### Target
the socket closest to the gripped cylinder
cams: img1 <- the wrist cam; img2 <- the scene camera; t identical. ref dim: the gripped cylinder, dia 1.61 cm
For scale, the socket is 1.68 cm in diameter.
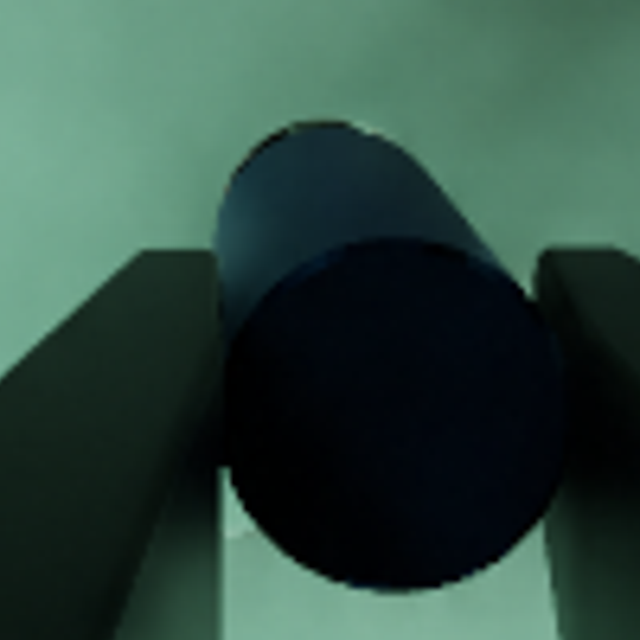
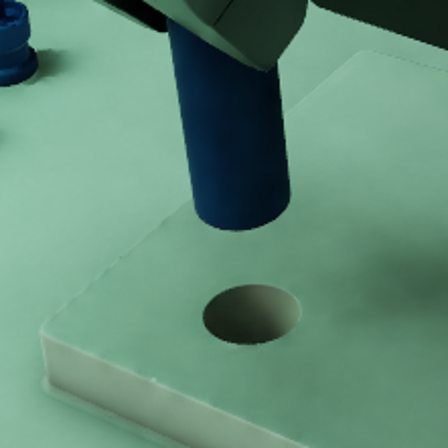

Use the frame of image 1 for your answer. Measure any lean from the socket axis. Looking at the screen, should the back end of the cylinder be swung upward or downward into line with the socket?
upward
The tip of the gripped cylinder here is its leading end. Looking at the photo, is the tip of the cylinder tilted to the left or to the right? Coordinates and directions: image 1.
To the left.
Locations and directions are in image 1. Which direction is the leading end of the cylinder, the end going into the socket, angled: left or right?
left
